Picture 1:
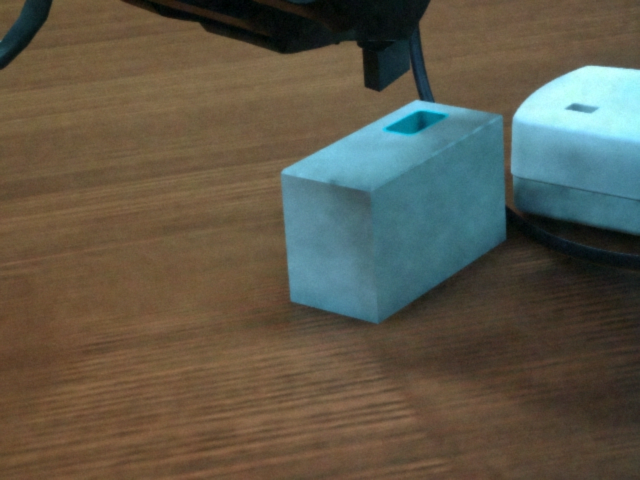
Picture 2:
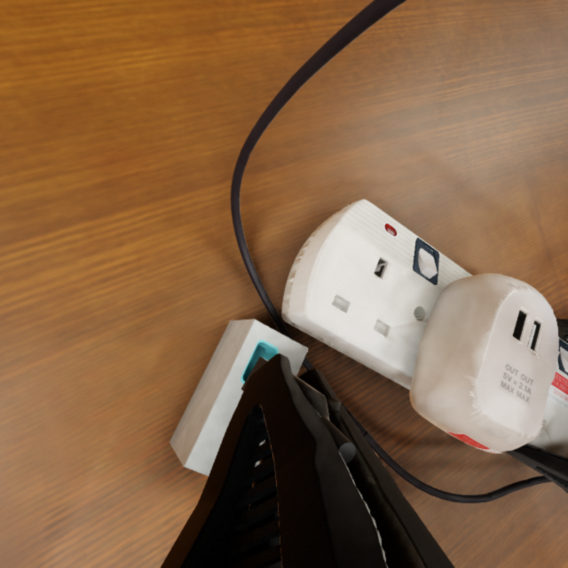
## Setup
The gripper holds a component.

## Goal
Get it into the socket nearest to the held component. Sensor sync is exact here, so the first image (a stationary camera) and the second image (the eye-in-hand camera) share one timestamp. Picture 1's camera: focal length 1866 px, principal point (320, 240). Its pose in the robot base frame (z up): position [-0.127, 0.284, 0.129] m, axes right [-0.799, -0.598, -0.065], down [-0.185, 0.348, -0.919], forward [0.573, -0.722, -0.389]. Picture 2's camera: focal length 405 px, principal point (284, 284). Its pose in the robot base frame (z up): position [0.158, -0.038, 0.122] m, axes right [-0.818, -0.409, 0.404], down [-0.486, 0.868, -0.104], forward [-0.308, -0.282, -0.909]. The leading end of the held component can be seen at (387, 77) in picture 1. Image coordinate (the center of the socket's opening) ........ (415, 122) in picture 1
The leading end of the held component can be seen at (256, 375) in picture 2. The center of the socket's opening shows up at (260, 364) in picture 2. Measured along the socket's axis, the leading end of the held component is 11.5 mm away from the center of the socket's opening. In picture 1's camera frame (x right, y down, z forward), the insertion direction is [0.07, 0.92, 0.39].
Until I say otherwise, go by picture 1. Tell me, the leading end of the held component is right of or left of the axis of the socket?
Left

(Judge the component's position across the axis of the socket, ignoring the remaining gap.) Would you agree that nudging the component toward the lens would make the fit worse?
Yes

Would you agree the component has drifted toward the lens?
Yes

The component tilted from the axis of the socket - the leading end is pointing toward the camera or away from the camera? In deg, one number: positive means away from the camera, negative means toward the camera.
+12

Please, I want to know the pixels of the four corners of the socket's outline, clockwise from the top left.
(382, 129), (419, 110), (448, 115), (412, 135)

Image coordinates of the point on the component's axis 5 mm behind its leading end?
(386, 58)

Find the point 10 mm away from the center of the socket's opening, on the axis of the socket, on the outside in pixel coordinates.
(413, 81)

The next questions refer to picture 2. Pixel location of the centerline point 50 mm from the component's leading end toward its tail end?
(342, 450)

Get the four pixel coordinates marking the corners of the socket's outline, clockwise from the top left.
(259, 340), (278, 350), (260, 389), (241, 379)

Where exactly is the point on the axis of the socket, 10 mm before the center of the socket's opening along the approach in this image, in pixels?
(270, 367)

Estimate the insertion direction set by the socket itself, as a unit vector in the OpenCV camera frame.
[-0.40, 0.10, 0.91]

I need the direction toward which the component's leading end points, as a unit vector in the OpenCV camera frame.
[-0.43, -0.11, 0.90]

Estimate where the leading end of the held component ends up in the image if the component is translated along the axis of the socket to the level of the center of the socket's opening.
(244, 371)

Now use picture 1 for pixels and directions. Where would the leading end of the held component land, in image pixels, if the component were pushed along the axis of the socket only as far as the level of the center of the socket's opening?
(390, 125)

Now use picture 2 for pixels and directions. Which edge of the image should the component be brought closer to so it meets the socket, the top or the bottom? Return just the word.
top

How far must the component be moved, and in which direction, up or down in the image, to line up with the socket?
3.7 mm up
